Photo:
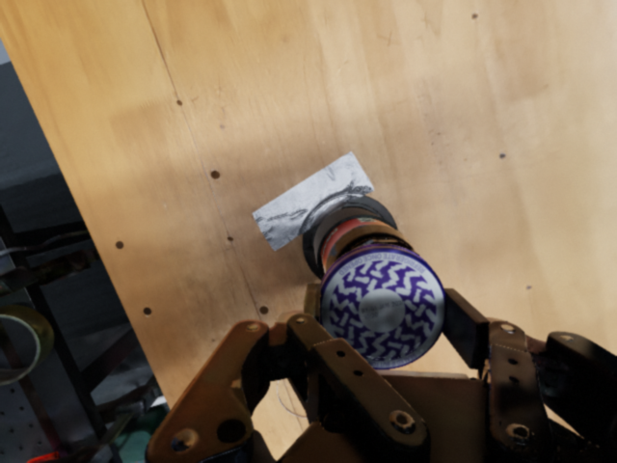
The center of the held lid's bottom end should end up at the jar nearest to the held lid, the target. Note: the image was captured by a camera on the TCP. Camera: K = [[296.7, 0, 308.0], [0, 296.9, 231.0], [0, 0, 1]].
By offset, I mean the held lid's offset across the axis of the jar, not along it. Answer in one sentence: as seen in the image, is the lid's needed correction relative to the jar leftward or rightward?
Its needed correction is rightward.
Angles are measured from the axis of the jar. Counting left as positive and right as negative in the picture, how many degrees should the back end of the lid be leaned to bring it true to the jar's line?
-4°
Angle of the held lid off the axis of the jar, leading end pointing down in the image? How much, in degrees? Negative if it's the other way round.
1
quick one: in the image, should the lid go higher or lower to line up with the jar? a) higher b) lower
b
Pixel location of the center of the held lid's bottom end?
(378, 304)
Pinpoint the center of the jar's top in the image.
(383, 285)
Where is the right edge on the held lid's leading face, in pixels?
(442, 305)
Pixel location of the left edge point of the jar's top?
(337, 286)
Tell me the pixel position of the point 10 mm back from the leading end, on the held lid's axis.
(382, 312)
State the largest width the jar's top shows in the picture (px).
93
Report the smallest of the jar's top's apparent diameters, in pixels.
86
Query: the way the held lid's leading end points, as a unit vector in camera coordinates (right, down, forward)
[0.05, -0.16, 0.99]
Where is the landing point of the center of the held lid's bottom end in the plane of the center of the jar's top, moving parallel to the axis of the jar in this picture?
(366, 282)
